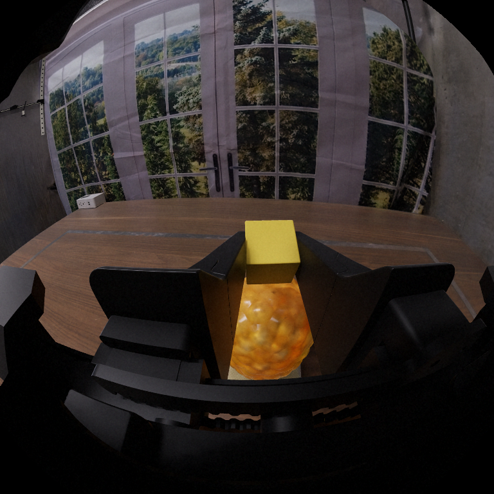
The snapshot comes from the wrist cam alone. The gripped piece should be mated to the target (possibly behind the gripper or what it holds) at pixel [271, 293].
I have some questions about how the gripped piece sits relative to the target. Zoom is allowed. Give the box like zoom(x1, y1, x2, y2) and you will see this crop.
zoom(180, 180, 350, 350)
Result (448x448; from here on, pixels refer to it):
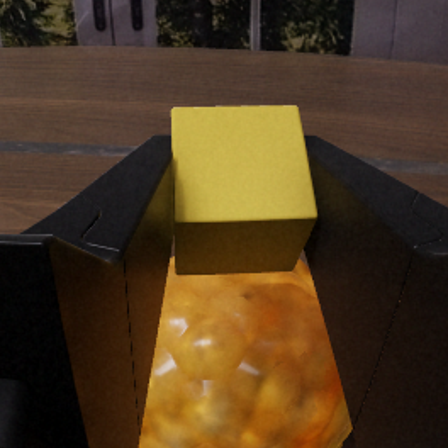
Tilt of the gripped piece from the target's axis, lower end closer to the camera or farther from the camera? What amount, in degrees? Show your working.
If it were straight, the gripped piece would be seen about 54° from end-on
It's seen about 27° from end-on
Its rear end leans 54 - 27 = 27° closer to the camera, so its lower end points farther from the camera
So: 27° farther
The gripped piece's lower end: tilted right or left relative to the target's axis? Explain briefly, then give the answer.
Lower end at [231, 221]
20 mm back along its center line: [239, 172]
If it were straight, that would be at [233, 139]
The difference has a component of 7.3 px right
At about 5.25 px/mm, that's 7.3 / 5.25 = 1.4 mm
Its rear end leans asin(1.4 / 20) = 4° that way, so its lower end points left
So: Left
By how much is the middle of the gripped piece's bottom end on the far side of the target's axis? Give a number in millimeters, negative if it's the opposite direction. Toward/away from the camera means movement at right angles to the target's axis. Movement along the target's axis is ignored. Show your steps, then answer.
Lower end at [231, 221], target at [241, 297]
Gap along the axis ≈ 31.3 mm
Pushed straight on, it lands at [227, 322]
Its miss has a component of 25.0 px closer to the camera
Scale that way ≈ 2.74 px/mm
Offset = 25.0 / 2.74 = 9.1 mm
So: -9.1
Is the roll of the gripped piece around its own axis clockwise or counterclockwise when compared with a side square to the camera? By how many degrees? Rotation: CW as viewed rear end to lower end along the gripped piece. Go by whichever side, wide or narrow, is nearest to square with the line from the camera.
13° counterclockwise
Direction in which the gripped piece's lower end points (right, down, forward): [0.01, 0.53, 0.85]
